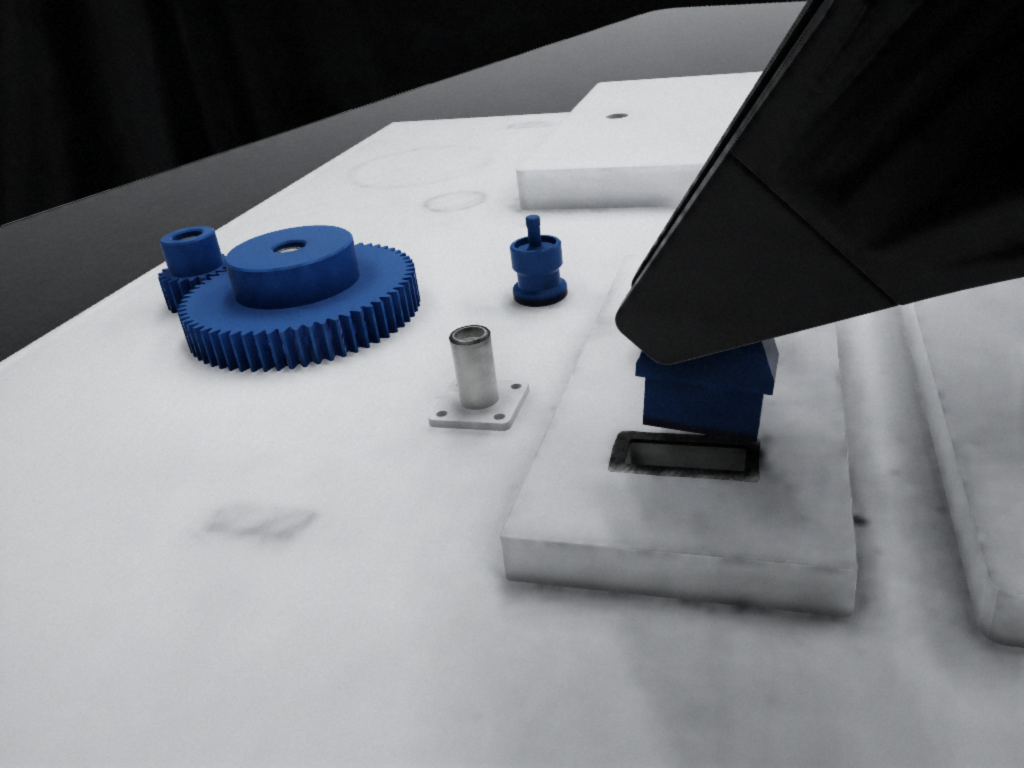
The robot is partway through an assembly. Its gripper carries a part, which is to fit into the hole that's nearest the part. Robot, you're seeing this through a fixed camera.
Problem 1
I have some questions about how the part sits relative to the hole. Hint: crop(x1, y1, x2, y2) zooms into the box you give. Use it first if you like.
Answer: crop(610, 270, 910, 570)
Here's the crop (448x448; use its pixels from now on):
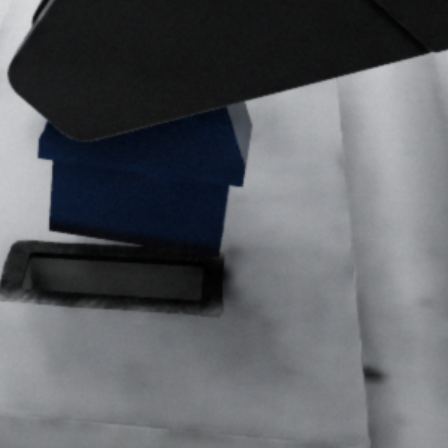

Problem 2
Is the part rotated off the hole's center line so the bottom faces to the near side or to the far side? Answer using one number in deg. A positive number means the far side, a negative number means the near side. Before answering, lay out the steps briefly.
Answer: If it were straight, the part would be seen about 58° from end-on
It's seen about 57° from end-on
Its top leans 58 - 57 = 1° to the near side, so its bottom points to the far side
Final answer: +1

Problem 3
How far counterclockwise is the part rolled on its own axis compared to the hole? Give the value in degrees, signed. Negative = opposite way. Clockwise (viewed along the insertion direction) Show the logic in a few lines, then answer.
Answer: Across its bottom, its midline runs from (54, 215) to (221, 241)
Matched to the hole, that would run from (53, 217) to (222, 238)
So it's rolled about 3° clockwise
Final answer: -3

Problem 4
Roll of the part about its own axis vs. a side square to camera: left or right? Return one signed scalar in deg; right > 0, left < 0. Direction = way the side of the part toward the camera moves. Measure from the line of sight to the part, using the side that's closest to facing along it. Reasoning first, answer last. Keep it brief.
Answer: Across its bottom, its midline runs from (54, 215) to (221, 241)
Square to the camera, that would run from (53, 219) to (222, 237)
So it's rolled about 5° left
Final answer: -5

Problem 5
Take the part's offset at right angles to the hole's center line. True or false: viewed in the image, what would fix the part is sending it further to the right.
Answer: False

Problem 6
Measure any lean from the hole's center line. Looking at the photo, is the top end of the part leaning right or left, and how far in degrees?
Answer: Right, 5°

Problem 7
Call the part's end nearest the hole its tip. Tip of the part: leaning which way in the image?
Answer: Left

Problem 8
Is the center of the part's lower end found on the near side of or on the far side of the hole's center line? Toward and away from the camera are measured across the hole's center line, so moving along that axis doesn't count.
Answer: Far side

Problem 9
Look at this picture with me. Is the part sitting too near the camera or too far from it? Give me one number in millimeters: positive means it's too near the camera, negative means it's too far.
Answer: -3.2 mm
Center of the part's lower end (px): (136, 228)
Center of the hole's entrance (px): (111, 275)
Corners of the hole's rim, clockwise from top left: (29, 251), (204, 261), (201, 300), (18, 289)
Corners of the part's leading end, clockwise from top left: (60, 200), (224, 225), (218, 257), (48, 230)
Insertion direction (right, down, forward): [0.11, 0.87, 0.48]
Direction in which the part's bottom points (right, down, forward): [0.03, 0.86, 0.51]
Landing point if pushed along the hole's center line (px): (136, 259)
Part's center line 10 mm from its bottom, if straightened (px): (135, 148)
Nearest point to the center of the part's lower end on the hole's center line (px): (111, 243)
